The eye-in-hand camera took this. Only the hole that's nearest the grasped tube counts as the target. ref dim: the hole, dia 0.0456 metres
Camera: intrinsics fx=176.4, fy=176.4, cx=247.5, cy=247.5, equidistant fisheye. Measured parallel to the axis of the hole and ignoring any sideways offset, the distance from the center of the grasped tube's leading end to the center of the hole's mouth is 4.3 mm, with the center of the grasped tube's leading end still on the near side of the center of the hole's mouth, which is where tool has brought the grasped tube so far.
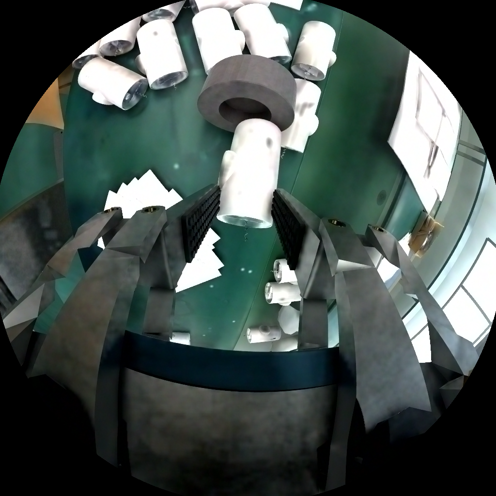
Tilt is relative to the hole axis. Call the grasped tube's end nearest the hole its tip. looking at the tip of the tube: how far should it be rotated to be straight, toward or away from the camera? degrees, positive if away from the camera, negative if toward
-10°
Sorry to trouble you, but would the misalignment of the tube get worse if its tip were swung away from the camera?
Yes
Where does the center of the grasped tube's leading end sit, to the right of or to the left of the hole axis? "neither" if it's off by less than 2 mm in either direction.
right
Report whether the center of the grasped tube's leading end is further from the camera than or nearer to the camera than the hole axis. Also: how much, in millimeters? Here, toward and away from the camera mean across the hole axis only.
further, 23 mm
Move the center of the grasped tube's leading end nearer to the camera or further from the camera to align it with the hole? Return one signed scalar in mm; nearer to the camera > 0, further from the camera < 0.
+23
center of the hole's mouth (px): [244, 113]
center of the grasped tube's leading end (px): [258, 132]
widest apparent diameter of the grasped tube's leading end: 45 px
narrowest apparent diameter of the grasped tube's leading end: 27 px
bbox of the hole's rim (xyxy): [218, 97, 271, 126]
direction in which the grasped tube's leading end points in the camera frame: [0.15, -0.99, 0.05]
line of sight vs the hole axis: 55°
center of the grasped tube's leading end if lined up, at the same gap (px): [244, 117]
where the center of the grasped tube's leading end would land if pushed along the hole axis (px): [259, 128]
